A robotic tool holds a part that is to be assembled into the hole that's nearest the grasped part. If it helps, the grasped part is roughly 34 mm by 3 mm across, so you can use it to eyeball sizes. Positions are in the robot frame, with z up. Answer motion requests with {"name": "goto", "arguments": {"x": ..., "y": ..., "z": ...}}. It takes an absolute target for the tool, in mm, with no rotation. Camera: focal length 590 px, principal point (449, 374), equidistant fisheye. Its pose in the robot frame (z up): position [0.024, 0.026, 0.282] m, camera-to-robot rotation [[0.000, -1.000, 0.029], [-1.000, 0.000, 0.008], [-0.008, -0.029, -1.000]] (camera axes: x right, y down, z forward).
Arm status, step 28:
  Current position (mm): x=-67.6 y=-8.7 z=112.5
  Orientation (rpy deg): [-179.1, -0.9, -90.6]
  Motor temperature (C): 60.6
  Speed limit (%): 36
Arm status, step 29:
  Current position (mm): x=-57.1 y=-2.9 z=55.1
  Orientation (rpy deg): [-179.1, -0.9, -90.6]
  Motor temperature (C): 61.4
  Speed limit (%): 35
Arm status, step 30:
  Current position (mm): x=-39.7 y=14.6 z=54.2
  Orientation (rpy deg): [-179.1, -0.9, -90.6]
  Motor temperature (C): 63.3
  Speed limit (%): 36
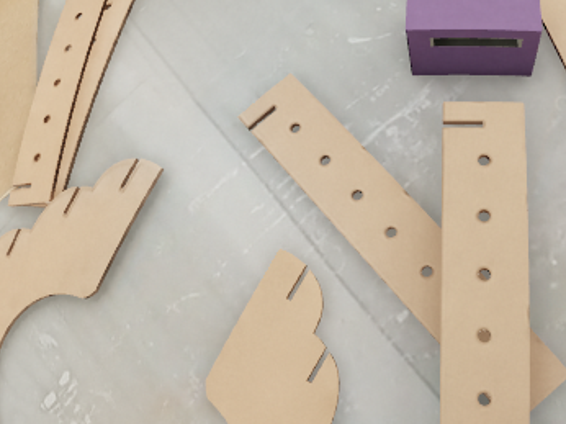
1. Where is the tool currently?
x=-39.7 y=14.6 z=54.2
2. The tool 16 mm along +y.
{"name": "goto", "arguments": {"x": -39.7, "y": 30.6, "z": 54.2}}
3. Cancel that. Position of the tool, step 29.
x=-57.1 y=-2.9 z=55.1
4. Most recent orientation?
[-179.1, -0.9, -90.6]
